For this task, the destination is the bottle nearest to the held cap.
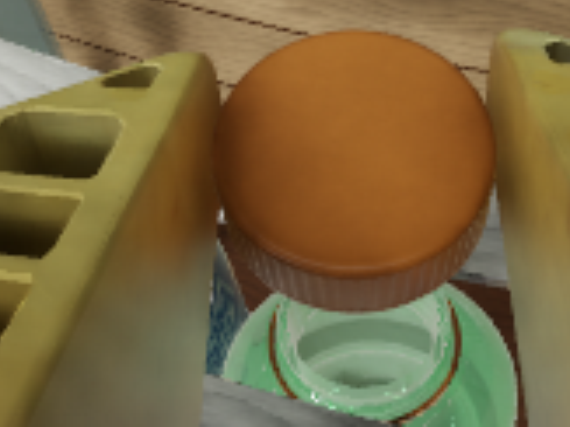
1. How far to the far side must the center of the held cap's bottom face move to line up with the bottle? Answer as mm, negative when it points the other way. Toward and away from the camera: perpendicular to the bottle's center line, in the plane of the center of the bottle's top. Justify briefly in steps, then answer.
Leading end at (355, 190), bottle at (363, 318)
Gap along the axis ≈ 35.6 mm
Pushed straight on, it lands at (359, 289)
Its miss has a component of 29.1 px to the far side
Scale that way ≈ 6.2 px/mm
Offset = 29.1 / 6.2 = 4.7 mm
Answer: -4.7
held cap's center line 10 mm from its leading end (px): (353, 152)
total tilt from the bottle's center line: 1 deg
